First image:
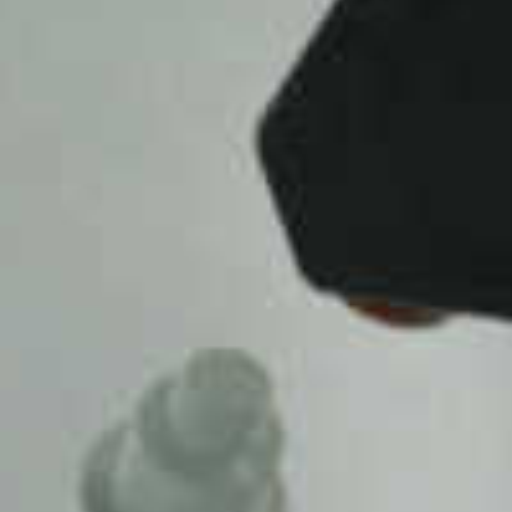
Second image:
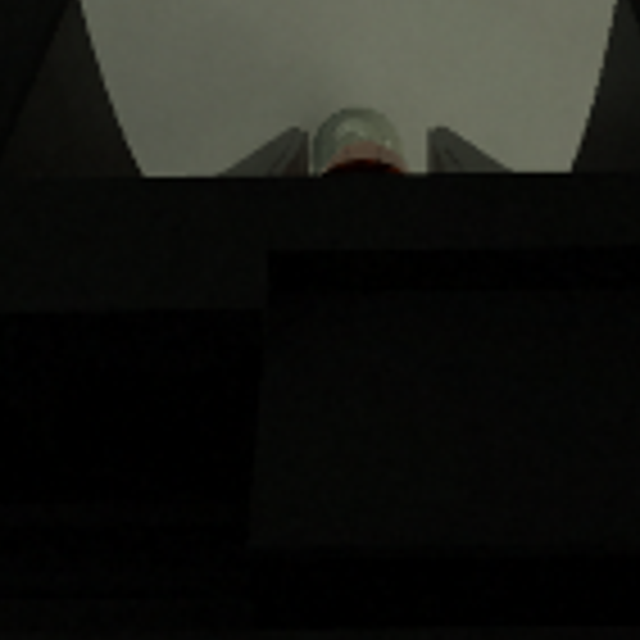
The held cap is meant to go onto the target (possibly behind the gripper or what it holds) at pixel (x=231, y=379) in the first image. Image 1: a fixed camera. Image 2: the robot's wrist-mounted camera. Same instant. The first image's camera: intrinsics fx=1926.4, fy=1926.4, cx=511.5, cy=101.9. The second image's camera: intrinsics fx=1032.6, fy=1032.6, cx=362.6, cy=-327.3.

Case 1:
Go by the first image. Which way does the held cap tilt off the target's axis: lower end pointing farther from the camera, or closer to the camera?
Farther

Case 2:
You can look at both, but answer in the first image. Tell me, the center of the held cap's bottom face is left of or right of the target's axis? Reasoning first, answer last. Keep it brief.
Lower end at [390, 237], target at [231, 379]
Gap along the axis ≈ 18.6 mm
Pushed straight on, it lands at [317, 402]
Its miss has a component of 88.0 px right
Scale that way ≈ 13.28 px/mm
Offset = 88.0 / 13.28 = 6.6 mm
So: Right
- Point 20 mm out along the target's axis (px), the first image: [303, 197]
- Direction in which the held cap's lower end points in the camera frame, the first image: [-0.52, 0.52, 0.67]
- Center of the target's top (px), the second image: [353, 154]
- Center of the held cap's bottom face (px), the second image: [368, 193]
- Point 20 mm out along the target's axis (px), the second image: [351, 147]
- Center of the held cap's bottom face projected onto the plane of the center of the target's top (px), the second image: [368, 195]

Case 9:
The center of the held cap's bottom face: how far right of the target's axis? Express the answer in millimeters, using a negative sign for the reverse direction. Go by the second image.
2.6

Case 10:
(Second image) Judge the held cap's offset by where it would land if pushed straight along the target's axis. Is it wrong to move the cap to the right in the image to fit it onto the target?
Yes
